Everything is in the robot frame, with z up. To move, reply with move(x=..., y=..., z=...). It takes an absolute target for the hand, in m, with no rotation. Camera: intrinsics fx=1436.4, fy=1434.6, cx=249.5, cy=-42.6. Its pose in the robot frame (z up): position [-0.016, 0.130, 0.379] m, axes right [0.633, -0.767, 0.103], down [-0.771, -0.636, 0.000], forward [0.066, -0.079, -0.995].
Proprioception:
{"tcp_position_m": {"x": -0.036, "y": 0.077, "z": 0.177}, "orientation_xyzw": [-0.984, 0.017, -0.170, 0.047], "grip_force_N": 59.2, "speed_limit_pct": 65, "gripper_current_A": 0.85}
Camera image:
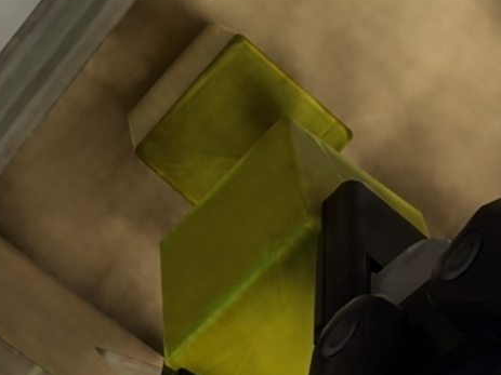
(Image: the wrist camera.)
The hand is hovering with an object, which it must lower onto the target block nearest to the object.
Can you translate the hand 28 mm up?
move(x=-0.036, y=0.077, z=0.205)
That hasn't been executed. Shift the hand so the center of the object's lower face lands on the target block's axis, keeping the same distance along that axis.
move(x=-0.032, y=0.084, z=0.177)
